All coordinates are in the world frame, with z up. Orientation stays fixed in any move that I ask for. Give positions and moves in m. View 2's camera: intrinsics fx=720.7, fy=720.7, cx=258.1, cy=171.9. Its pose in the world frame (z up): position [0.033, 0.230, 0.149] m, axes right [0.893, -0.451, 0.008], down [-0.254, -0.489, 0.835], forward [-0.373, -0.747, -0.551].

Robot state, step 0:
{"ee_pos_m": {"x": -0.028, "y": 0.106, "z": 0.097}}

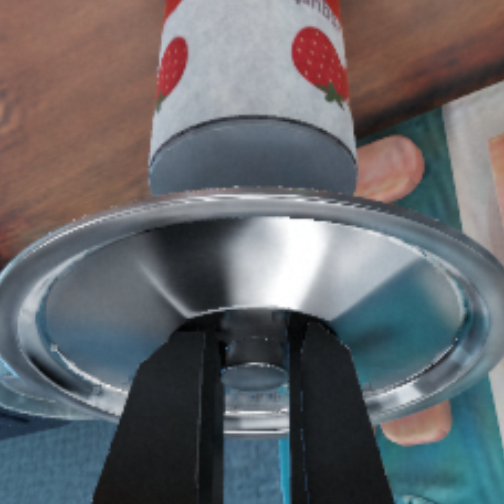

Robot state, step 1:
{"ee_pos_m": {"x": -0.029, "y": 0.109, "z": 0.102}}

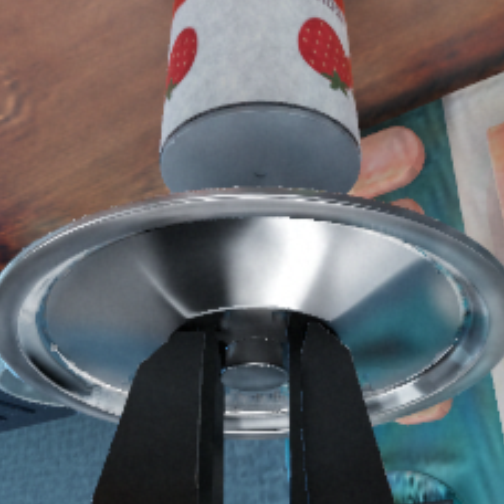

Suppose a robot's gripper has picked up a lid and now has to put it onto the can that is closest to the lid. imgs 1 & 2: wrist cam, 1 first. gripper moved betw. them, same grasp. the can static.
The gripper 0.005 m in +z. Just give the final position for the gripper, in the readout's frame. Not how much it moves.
{"x": -0.029, "y": 0.109, "z": 0.107}
